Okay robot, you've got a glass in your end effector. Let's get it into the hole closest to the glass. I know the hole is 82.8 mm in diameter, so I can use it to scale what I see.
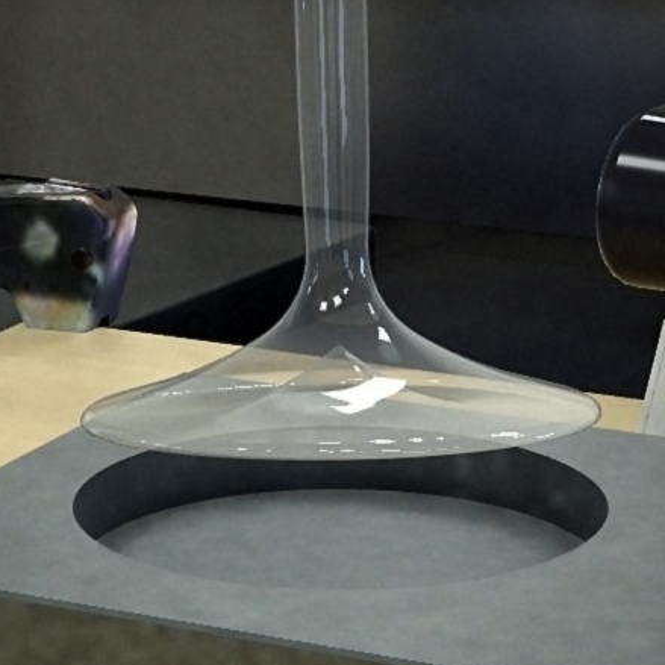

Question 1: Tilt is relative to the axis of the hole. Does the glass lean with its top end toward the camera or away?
away
